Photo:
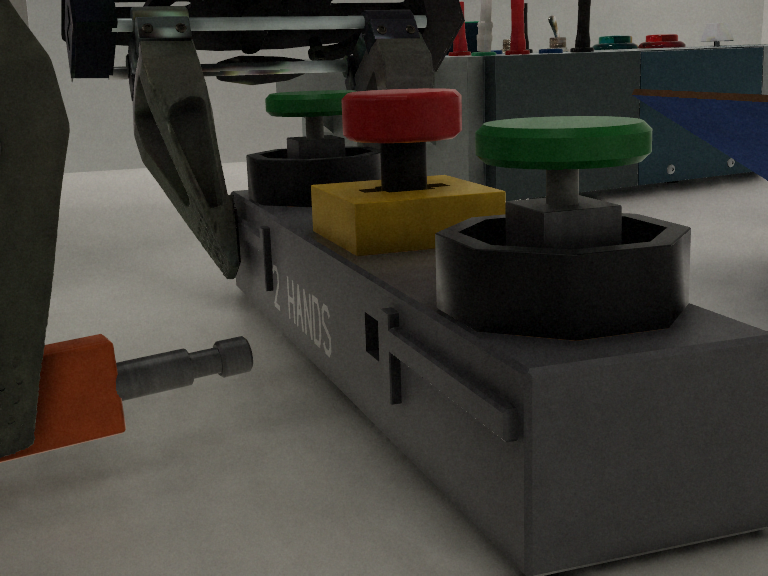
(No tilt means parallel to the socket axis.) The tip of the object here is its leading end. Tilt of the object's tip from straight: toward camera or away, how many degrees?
Away, 7°
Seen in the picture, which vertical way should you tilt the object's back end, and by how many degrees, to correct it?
Up, 5°
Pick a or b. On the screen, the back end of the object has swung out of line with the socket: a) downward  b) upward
a
